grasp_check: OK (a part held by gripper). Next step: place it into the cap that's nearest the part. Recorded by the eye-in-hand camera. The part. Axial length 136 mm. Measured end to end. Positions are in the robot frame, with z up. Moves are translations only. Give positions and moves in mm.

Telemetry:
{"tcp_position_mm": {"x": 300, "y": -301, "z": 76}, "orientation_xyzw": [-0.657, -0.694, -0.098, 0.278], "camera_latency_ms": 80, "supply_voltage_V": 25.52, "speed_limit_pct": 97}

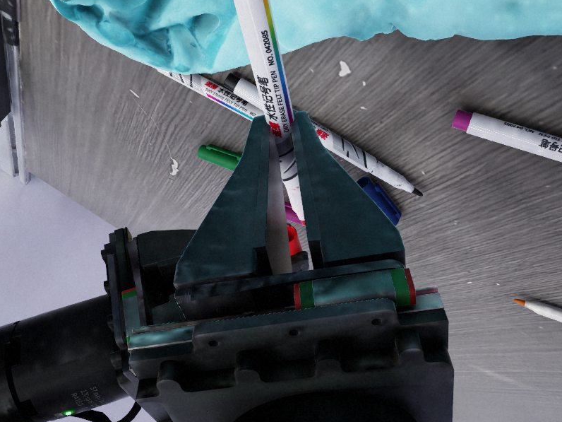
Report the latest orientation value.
[-0.657, -0.694, -0.098, 0.278]
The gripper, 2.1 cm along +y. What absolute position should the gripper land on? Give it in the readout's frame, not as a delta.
{"x": 300, "y": -280, "z": 76}
